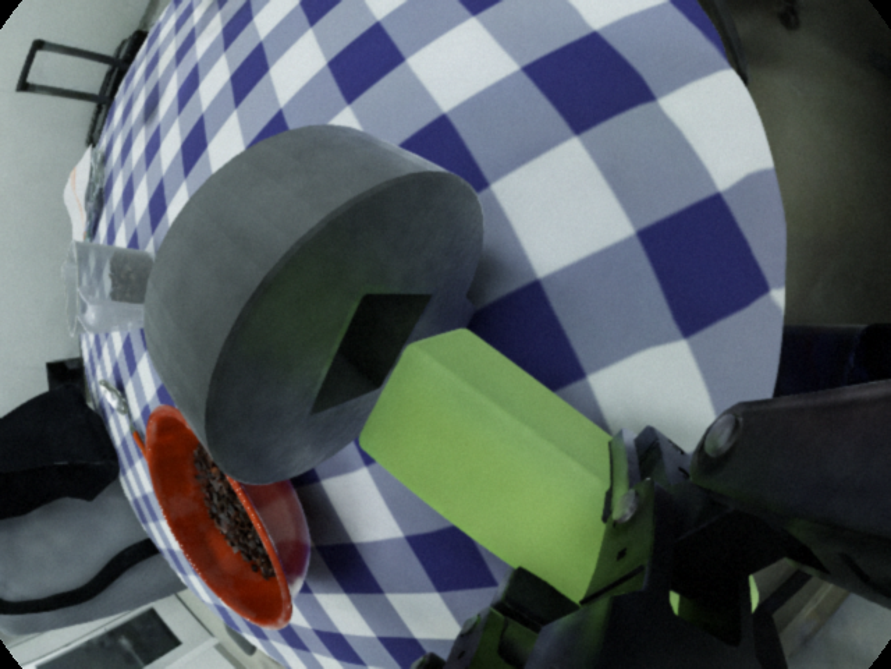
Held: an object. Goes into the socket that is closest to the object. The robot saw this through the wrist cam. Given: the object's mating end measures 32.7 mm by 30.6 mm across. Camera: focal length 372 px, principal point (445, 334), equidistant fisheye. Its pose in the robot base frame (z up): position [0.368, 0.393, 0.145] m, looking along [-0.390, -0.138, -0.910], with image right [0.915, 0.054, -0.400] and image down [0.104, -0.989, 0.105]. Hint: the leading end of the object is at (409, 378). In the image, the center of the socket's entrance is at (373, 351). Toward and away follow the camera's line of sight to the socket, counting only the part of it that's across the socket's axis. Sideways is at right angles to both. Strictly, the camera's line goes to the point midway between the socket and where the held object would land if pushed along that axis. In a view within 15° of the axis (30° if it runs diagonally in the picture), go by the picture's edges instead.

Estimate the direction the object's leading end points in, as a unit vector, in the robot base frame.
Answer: [-0.87, 0.49, 0.01]
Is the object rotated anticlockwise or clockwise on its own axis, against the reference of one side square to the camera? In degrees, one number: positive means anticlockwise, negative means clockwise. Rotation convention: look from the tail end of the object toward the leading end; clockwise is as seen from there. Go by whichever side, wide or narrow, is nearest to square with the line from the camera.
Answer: 30
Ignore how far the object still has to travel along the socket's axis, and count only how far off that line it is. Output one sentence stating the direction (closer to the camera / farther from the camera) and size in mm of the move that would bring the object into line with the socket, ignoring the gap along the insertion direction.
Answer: Move it 5.4 mm closer to the camera.
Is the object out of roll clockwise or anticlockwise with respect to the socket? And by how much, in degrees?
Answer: 2° anticlockwise
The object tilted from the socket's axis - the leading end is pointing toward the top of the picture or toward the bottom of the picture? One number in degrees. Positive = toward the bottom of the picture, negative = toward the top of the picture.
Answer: 0
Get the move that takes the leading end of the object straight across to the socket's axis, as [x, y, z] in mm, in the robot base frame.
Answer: [1.1, 1.9, 4.9]
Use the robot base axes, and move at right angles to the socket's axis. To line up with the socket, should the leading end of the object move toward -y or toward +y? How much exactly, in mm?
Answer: 1.9 mm +y
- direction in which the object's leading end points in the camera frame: [-0.78, -0.57, 0.26]
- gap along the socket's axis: 10.3 mm
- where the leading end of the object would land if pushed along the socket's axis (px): (380, 355)
